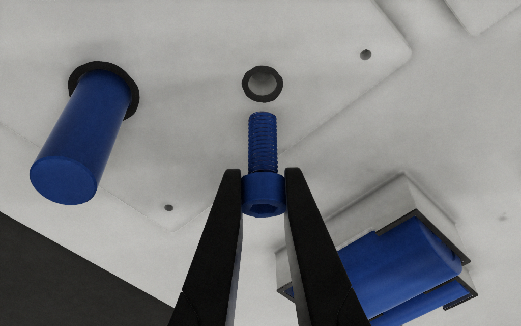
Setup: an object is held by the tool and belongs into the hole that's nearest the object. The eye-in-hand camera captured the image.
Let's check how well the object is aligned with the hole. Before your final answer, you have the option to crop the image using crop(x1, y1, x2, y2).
crop(180, 50, 400, 270)
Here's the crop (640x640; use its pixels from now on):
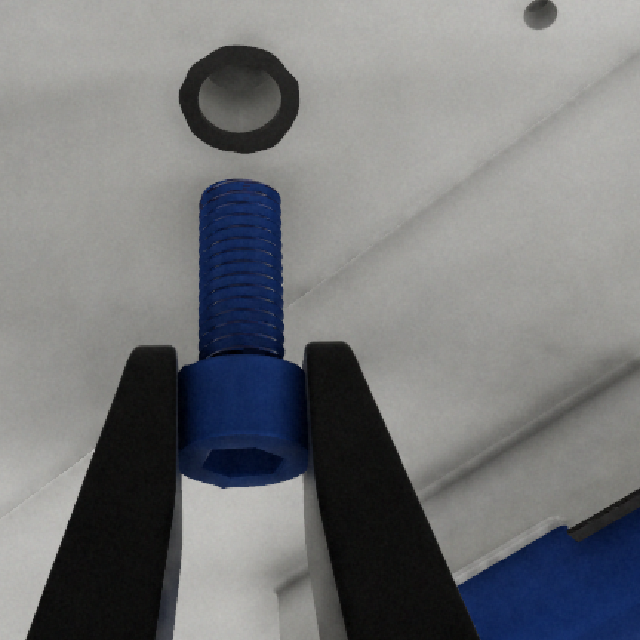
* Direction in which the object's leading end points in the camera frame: [-0.01, -0.88, 0.47]
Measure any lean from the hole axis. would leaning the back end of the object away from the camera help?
no
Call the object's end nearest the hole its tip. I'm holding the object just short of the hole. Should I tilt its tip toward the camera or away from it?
Away from the camera.
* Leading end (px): (239, 198)
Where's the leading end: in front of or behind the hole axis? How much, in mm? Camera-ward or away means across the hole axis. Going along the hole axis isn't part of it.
2 mm behind
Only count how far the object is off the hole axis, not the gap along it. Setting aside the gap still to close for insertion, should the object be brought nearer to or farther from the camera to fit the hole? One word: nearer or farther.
nearer
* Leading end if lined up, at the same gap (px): (241, 177)
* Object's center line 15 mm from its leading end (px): (241, 333)
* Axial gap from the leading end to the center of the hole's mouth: 15 mm
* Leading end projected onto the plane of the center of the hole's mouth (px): (238, 121)
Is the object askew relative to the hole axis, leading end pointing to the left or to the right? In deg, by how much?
0.6° right
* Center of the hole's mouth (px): (239, 101)
